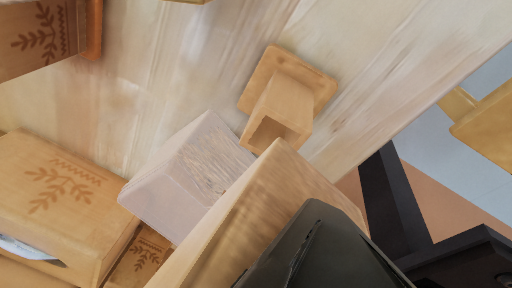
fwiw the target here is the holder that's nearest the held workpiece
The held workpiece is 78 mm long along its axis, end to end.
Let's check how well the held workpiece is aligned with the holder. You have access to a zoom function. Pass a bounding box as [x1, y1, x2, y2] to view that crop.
[180, 38, 430, 288]
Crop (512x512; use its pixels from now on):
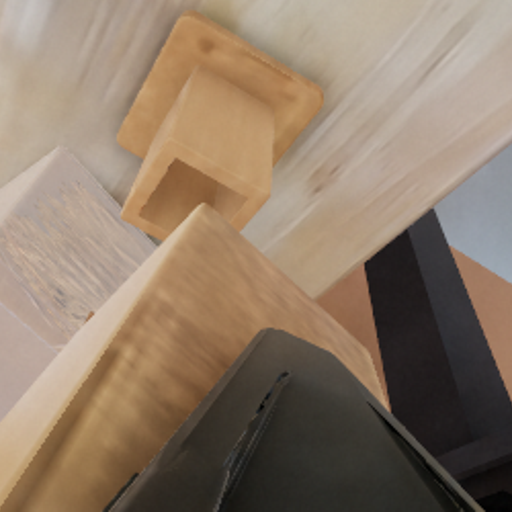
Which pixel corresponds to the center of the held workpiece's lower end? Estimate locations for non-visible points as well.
(211, 344)
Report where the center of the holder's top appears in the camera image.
(190, 207)
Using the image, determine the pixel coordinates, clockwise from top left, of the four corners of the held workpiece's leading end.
(203, 198), (371, 352), (218, 471), (73, 336)
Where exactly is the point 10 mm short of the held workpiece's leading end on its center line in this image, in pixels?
(204, 370)
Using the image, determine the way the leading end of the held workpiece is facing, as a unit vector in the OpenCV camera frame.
[0.23, -0.24, 0.94]
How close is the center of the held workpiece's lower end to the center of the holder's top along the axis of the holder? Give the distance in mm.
43 mm
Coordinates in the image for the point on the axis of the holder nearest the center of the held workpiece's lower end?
(159, 330)
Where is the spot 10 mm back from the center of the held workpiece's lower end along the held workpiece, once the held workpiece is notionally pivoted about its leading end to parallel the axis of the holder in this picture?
(205, 386)
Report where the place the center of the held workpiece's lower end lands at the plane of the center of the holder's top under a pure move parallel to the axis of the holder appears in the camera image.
(230, 217)
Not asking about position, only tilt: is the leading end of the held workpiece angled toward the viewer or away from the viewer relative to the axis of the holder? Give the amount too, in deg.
21.9° away
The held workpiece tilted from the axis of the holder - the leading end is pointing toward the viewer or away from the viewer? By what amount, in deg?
21.9° away
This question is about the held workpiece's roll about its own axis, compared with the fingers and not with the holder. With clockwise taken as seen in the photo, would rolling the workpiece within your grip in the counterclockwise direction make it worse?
No
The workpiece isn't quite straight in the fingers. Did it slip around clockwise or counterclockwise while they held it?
It slipped around clockwise, 7.5 degrees.
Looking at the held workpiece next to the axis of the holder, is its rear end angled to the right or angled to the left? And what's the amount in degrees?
4.7° left
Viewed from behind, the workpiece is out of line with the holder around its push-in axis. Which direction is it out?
Clockwise
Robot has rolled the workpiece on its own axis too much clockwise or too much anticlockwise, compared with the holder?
clockwise
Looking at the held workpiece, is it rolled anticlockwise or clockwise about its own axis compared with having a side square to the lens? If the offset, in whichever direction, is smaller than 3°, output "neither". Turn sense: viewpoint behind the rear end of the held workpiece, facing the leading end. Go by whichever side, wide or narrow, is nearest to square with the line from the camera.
Clockwise
